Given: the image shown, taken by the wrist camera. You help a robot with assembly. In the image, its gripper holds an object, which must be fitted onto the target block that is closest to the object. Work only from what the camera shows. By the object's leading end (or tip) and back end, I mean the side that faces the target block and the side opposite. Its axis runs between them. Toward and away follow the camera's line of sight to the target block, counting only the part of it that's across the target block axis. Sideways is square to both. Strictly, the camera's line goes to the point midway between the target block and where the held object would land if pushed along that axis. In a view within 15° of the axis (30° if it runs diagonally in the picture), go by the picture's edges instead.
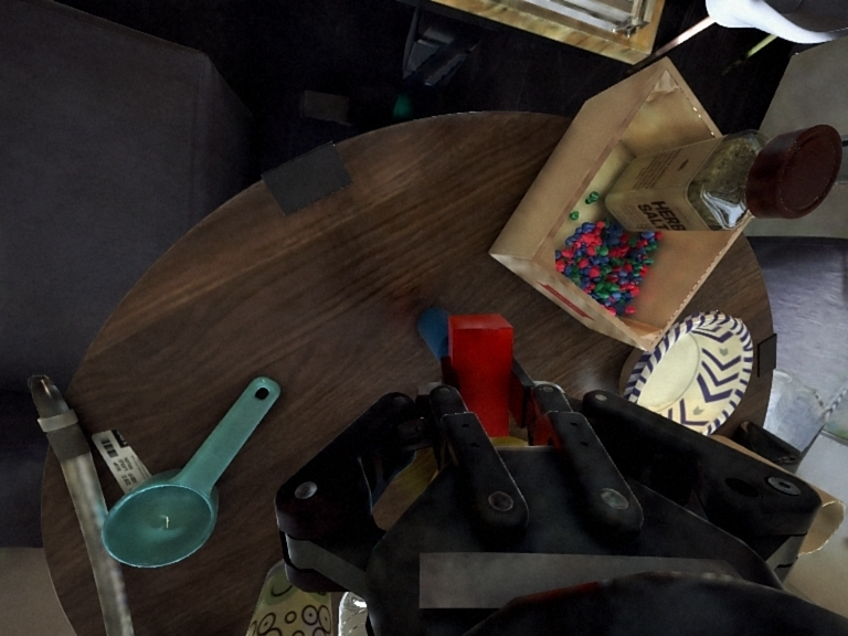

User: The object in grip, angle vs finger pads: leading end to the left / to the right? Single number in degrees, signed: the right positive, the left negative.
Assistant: 0
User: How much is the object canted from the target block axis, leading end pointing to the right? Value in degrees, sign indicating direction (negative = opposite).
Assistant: 8
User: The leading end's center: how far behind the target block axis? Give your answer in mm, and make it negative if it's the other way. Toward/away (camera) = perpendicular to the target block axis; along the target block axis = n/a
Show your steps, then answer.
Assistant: Leading end at (473, 363), target block at (460, 352)
Gap along the axis ≈ 13.8 mm
Pushed straight on, it lands at (465, 354)
Its miss has a component of 4.8 px away from the viewer
Scale that way ≈ 1.36 px/mm
Offset = 4.8 / 1.36 = 3.5 mm
Final answer: 3.5
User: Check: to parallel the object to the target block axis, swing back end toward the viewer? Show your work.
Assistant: Leading end at (473, 363)
20 mm back along its center line: (479, 377)
If it were straight, that would be at (487, 378)
The difference has a component of 5.6 px toward the viewer
At about 1.55 px/mm, that's 5.6 / 1.55 = 3.6 mm
Its back end leans asin(3.6 / 20) = 10° that way, so its leading end points away from the viewer
Final answer: No
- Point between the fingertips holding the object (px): (476, 371)
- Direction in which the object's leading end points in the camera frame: [-0.01, -0.24, 0.97]
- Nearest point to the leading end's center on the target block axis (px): (468, 361)
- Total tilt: 13°
